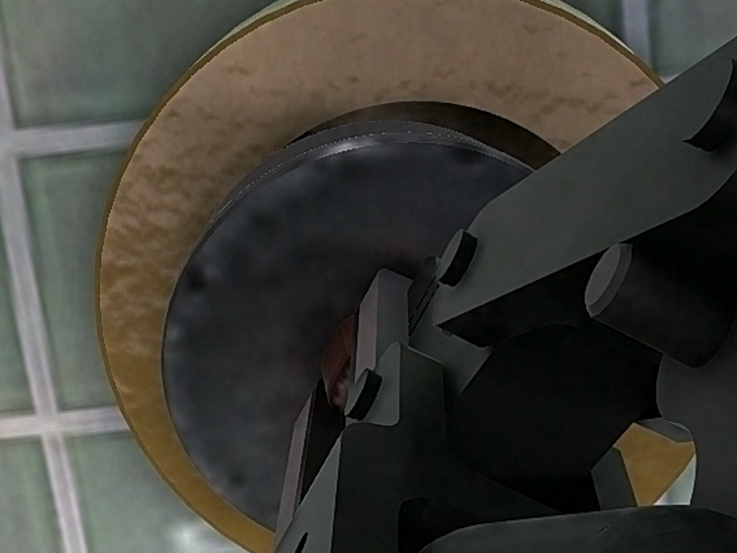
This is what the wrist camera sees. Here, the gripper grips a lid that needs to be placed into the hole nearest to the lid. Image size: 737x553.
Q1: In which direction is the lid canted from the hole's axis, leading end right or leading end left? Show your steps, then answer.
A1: Leading end at (380, 306)
10 mm back along its center line: (390, 337)
If it were straight, that would be at (378, 329)
The difference has a component of 11.7 px right
At about 7.43 px/mm, that's 11.7 / 7.43 = 1.6 mm
Its tail end leans asin(1.6 / 10) = 9° that way, so its leading end points left
Answer: left

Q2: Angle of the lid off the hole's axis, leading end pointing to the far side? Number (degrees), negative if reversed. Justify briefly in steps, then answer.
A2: Leading end at (380, 306)
10 mm back along its center line: (390, 337)
If it were straight, that would be at (378, 329)
The difference has a component of 8.3 px to the far side
At about 7.02 px/mm, that's 8.3 / 7.02 = 1.2 mm
Its tail end leans asin(1.2 / 10) = 7° that way, so its leading end points to the near side
Answer: -7

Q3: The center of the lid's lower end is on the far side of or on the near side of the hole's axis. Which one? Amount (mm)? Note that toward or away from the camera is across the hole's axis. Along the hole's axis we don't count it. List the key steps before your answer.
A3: Leading end at (380, 306), hole at (417, 310)
Gap along the axis ≈ 6.6 mm
Pushed straight in, it lands at (381, 291)
Its miss has a component of 17.6 px to the near side
Scale that way ≈ 6.5 px/mm
Offset = 17.6 / 6.5 = 2.7 mm
Answer: near side, 2.7 mm

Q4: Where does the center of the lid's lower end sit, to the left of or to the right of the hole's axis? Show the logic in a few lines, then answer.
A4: Leading end at (380, 306), hole at (417, 310)
Gap along the axis ≈ 6.6 mm
Pushed straight in, it lands at (381, 291)
Its miss has a component of 37.1 px left
Scale that way ≈ 6.84 px/mm
Offset = 37.1 / 6.84 = 5.4 mm
Answer: left
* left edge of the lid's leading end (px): (183, 312)
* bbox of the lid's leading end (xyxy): [184, 119, 570, 472]
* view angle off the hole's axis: 19 degrees
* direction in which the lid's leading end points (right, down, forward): [-0.13, -0.40, 0.91]
